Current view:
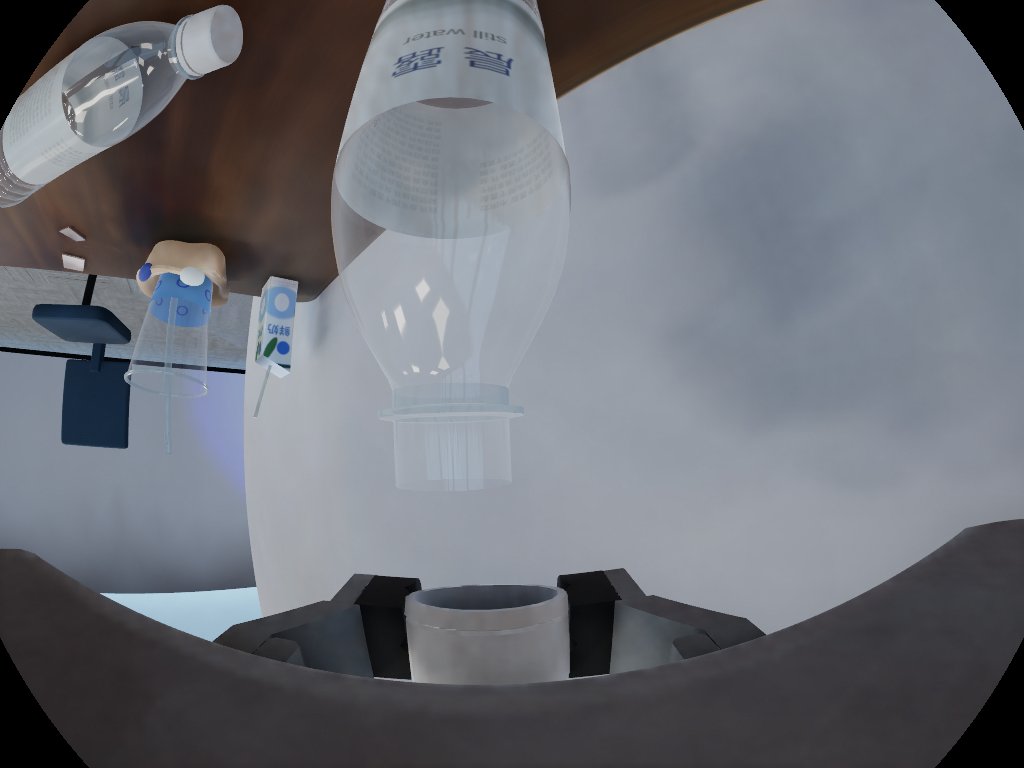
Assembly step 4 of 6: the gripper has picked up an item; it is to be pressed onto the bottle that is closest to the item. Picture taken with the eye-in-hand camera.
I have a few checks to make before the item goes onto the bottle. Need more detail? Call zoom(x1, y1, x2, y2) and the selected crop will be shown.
zoom(290, 310, 720, 740)
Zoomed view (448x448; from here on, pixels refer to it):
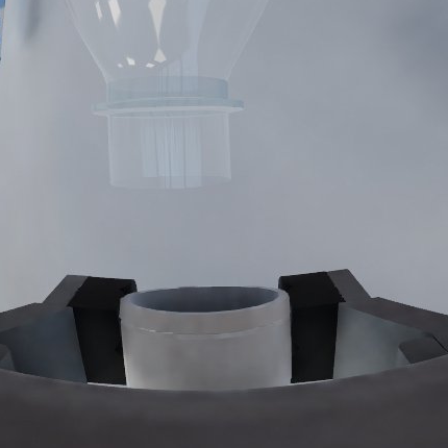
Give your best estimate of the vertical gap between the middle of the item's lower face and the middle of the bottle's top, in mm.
35.2 mm
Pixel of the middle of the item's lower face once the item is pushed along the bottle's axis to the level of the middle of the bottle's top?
[194, 108]
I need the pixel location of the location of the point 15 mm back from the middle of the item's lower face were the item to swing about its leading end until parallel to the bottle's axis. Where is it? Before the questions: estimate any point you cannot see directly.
[209, 363]
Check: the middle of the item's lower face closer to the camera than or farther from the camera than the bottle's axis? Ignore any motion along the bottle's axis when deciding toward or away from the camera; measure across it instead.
Closer
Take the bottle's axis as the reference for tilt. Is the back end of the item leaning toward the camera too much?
Yes
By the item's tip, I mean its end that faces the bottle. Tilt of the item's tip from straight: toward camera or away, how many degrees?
Away, 12°
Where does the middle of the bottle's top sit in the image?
[167, 114]
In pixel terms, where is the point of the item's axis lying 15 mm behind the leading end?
[208, 370]
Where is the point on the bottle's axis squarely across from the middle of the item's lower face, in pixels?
[176, 271]
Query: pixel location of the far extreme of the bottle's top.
[169, 118]
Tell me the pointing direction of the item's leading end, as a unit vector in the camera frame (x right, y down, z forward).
[-0.05, -0.94, 0.35]
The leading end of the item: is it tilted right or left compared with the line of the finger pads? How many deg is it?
0°
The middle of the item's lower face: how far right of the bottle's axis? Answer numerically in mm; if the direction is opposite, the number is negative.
5.2
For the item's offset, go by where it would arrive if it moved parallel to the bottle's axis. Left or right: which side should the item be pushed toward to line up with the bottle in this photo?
left
